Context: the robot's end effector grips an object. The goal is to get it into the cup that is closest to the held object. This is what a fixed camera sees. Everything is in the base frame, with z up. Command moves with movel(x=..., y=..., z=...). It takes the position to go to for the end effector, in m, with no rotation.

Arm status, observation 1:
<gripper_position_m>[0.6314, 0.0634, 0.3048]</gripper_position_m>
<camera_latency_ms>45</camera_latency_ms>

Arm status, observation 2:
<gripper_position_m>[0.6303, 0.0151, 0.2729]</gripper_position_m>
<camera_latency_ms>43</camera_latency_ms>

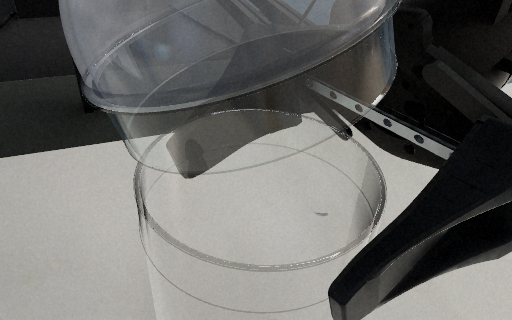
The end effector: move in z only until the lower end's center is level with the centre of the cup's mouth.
movel(x=0.6303, y=0.0151, z=0.2400)

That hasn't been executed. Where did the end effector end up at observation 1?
[0.6314, 0.0634, 0.3048]

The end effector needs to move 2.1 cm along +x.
movel(x=0.6513, y=0.0151, z=0.2729)

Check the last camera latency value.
43 ms
